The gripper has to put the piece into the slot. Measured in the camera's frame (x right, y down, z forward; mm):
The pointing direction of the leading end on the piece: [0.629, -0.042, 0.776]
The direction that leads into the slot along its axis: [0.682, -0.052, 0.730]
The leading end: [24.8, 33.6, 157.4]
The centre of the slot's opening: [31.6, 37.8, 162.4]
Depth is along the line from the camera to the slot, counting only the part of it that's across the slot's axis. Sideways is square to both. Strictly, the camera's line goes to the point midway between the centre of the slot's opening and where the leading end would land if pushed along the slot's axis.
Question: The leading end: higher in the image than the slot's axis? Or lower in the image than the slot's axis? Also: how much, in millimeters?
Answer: Higher, 5 mm
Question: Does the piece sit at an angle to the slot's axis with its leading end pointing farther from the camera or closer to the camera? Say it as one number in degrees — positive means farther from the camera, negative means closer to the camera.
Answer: 4
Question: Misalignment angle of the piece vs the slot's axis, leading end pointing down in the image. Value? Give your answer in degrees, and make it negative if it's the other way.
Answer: -1
